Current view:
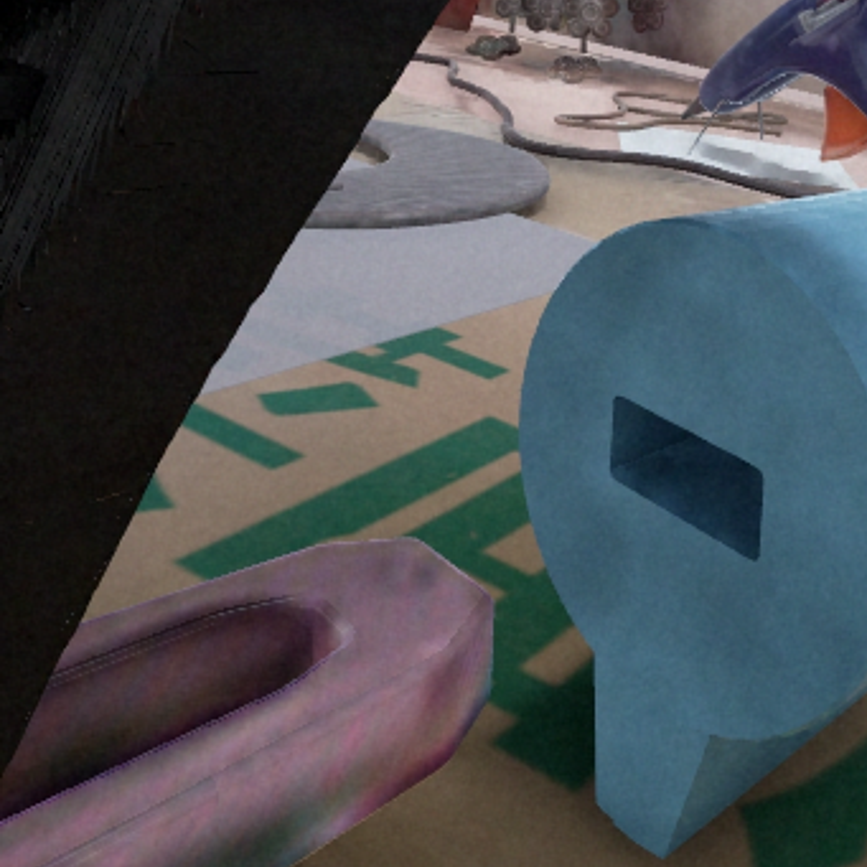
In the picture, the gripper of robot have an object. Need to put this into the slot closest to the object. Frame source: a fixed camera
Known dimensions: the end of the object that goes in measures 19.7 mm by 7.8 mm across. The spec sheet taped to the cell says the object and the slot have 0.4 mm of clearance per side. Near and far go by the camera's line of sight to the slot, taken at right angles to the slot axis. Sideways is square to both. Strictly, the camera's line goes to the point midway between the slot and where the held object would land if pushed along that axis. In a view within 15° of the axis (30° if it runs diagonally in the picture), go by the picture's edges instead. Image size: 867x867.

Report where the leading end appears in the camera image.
(455, 612)

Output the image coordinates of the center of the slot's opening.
(682, 473)

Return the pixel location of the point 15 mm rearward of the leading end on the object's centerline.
(251, 706)

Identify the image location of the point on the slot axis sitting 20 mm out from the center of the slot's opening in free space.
(515, 544)

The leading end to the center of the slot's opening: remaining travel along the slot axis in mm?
28.0 mm

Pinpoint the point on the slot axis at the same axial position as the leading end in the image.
(431, 580)

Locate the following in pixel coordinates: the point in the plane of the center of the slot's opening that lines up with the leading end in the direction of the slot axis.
(706, 496)

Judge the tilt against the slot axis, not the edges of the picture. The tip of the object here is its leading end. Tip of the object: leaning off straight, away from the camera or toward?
Toward

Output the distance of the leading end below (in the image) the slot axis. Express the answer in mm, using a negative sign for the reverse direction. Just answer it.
2.8

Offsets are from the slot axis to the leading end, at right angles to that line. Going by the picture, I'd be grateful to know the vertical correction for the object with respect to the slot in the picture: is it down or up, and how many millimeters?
Up, 2.8 mm

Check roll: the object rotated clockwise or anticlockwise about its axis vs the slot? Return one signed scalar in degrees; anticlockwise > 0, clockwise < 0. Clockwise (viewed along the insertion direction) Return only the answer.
1

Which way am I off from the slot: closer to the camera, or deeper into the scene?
Closer to the camera.

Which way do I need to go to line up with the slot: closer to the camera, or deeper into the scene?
Deeper into the scene.
